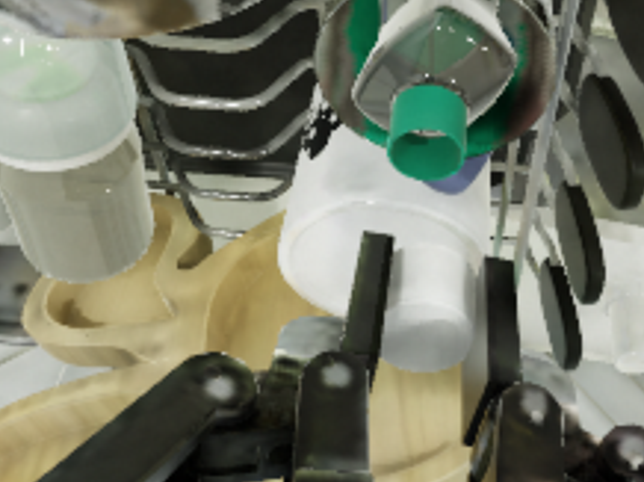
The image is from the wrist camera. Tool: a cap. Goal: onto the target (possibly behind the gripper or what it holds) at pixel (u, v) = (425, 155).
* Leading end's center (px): (425, 280)
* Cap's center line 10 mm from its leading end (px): (424, 311)
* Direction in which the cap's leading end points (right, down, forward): [-0.01, -0.63, 0.78]
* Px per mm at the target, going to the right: 3.9
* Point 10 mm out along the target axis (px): (423, 184)
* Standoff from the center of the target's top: 35 mm
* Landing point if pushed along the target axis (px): (434, 171)
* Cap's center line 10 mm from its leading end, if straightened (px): (422, 316)
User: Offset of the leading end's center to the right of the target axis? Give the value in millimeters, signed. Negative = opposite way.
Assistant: 3
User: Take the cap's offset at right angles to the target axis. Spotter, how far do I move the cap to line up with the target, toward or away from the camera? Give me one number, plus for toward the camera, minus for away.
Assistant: +6 mm
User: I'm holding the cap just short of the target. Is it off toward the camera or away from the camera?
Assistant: It's off away from the camera.
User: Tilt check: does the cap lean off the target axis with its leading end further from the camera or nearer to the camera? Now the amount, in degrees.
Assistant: 11° further
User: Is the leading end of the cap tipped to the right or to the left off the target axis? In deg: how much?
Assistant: 2° left
